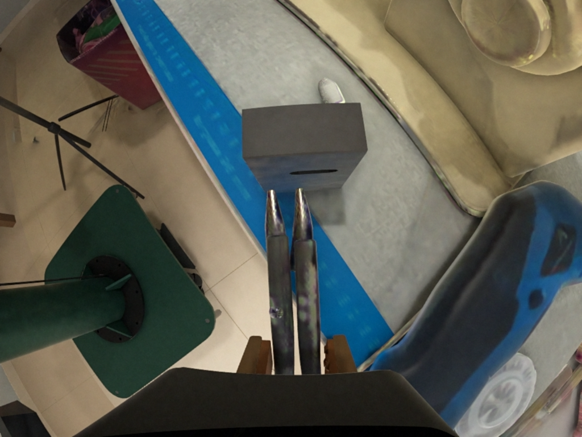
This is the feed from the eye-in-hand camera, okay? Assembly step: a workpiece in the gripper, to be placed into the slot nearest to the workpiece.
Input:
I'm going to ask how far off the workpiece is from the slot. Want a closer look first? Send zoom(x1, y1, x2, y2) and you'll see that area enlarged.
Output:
zoom(150, 100, 400, 350)
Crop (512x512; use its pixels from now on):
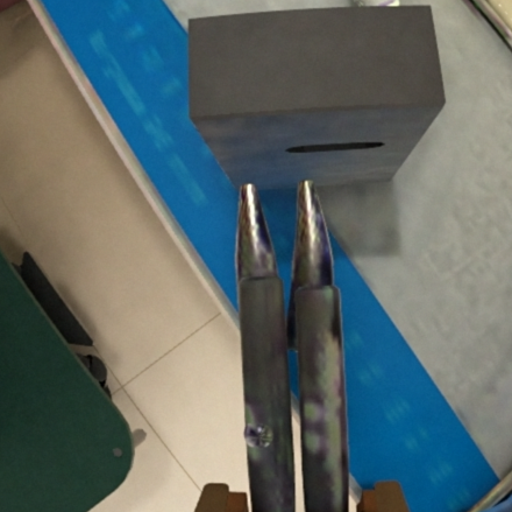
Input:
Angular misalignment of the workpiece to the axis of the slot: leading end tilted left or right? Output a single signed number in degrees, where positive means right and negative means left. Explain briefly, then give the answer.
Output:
Leading end at (277, 181)
50 mm back along its center line: (293, 473)
If it were straight, that would be at (294, 473)
The difference has a component of 1.8 px left
At about 5.84 px/mm, that's 1.8 / 5.84 = 0.3 mm
Its back end leans asin(0.3 / 50) = 0° that way
=> 0
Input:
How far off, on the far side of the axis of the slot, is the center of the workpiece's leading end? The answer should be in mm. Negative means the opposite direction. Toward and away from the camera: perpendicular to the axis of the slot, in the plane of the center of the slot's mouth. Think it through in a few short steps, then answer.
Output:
Leading end at (277, 181), slot at (335, 147)
Gap along the axis ≈ 6.8 mm
Pushed straight in, it lands at (274, 143)
Its miss has a component of 8.3 px toward the camera
Scale that way ≈ 1.49 px/mm
Offset = 8.3 / 1.49 = 5.6 mm
=> -5.6
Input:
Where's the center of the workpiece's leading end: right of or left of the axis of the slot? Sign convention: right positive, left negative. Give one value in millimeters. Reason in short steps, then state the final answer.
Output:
Leading end at (277, 181), slot at (335, 147)
Gap along the axis ≈ 6.8 mm
Pushed straight in, it lands at (274, 143)
Its miss has a component of 60.0 px left
Scale that way ≈ 5.64 px/mm
Offset = 60.0 / 5.64 = 10.6 mm
=> -10.6
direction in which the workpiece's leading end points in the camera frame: [-0.06, -0.99, 0.09]
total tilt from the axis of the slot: 0°
